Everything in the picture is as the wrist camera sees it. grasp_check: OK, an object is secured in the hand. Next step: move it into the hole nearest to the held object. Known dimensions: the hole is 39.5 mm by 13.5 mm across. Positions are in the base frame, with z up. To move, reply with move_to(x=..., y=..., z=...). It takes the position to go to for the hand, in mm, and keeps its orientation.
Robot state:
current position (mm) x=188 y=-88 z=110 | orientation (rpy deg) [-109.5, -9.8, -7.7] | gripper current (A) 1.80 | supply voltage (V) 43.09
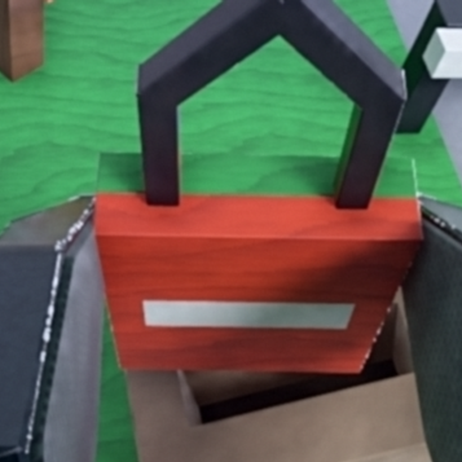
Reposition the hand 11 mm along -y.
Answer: move_to(x=188, y=-99, z=110)
